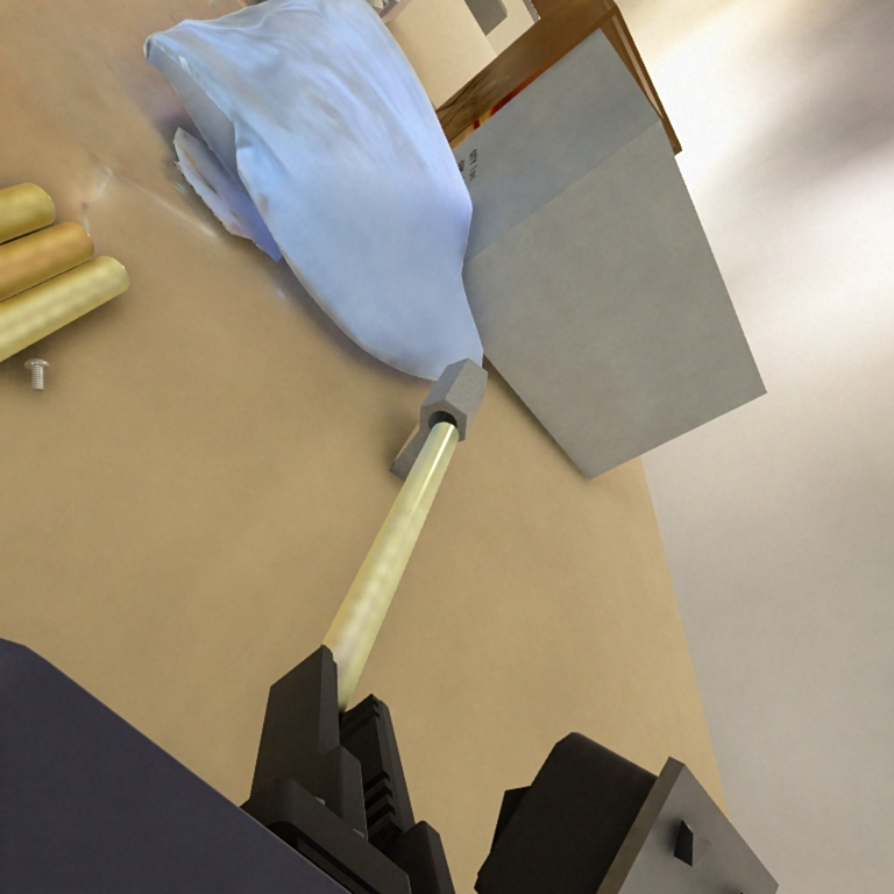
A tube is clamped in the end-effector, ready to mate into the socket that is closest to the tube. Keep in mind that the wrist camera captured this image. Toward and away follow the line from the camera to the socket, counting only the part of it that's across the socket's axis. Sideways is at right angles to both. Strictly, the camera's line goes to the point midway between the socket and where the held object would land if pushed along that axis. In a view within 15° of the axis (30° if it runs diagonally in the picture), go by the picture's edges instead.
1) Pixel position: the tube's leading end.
(445, 434)

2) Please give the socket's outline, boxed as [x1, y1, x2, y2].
[428, 410, 457, 437]

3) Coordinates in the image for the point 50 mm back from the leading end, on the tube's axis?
(416, 497)

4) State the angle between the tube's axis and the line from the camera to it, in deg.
31°

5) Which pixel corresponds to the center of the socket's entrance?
(442, 424)

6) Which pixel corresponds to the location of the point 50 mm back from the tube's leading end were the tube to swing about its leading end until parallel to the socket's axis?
(412, 498)

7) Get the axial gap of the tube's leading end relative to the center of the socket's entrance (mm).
14.1 mm

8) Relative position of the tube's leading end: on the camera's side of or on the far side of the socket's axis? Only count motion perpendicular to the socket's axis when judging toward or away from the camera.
camera's side

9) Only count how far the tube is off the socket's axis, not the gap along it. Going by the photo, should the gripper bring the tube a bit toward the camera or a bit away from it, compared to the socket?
A bit away from the camera, 4.3 mm.

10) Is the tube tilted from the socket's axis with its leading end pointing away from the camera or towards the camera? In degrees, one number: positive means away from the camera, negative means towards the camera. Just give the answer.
1

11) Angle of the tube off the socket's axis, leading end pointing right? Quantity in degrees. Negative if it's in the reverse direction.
-1

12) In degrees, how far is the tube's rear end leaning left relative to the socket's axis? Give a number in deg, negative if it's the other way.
-1

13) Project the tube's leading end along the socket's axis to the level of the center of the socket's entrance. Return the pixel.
(452, 420)

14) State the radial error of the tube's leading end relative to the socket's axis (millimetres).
5.4 mm
